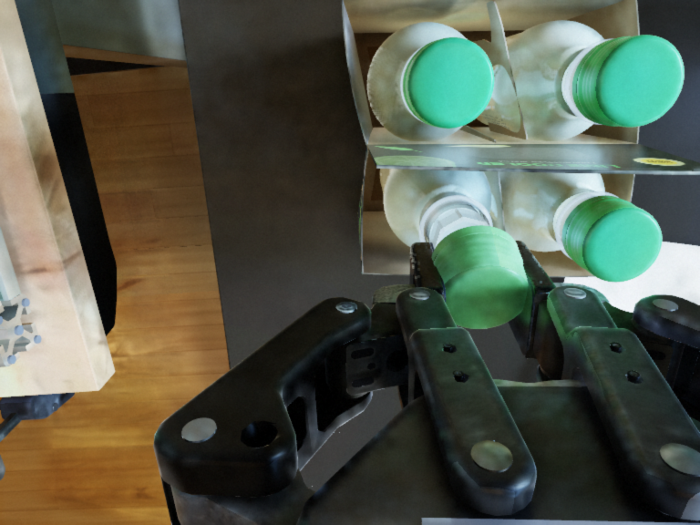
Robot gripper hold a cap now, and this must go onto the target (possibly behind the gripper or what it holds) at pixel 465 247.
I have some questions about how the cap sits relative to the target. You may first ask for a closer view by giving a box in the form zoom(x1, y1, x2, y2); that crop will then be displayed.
zoom(420, 180, 550, 310)
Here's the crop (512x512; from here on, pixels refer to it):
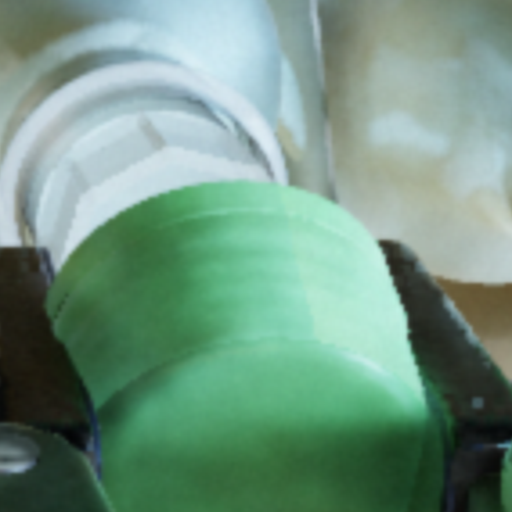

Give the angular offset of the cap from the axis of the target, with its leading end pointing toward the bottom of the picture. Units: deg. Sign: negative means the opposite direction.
-22.5

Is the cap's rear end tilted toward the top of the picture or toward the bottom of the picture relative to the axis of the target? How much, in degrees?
down, 22.5 degrees
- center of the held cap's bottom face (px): (214, 313)
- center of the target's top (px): (180, 266)
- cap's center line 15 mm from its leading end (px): (245, 453)
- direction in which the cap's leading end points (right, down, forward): [0.03, -0.66, 0.75]
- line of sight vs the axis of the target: 20.4 degrees
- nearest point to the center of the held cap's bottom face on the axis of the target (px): (214, 320)
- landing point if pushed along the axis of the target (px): (180, 260)
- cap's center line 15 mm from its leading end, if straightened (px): (258, 382)
